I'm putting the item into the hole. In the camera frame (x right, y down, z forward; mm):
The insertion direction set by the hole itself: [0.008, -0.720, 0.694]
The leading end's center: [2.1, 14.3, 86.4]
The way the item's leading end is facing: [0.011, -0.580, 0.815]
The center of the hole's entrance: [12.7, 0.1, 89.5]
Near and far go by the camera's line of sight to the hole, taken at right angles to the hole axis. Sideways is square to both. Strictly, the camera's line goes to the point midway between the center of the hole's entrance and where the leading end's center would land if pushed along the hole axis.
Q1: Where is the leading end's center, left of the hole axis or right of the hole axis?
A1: Left
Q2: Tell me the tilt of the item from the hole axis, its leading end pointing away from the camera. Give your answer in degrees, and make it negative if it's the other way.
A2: 11
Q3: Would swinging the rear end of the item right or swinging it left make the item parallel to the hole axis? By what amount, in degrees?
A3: 1° left
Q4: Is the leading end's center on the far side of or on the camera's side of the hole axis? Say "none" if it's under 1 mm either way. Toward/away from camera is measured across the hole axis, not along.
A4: Far side
